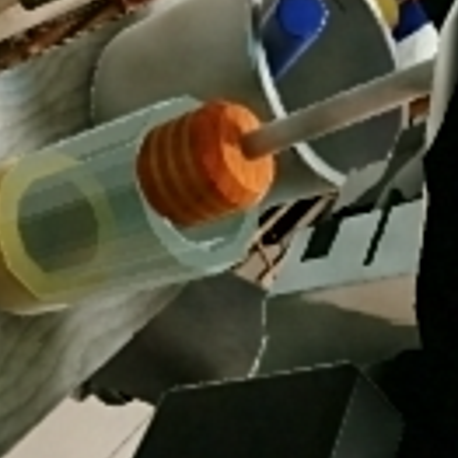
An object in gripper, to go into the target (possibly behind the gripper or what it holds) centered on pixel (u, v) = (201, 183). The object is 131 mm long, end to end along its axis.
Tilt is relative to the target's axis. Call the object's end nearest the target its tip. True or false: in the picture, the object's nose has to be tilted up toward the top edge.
True
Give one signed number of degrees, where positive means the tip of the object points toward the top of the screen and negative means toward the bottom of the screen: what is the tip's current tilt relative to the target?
-3
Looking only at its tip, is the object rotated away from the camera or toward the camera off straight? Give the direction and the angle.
Toward the camera, 7°
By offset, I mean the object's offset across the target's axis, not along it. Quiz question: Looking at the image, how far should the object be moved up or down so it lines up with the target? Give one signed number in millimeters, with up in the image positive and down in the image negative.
-3.5 mm
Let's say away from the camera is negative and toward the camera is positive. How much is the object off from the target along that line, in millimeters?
+14.4 mm
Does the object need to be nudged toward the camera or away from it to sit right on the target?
Away from it
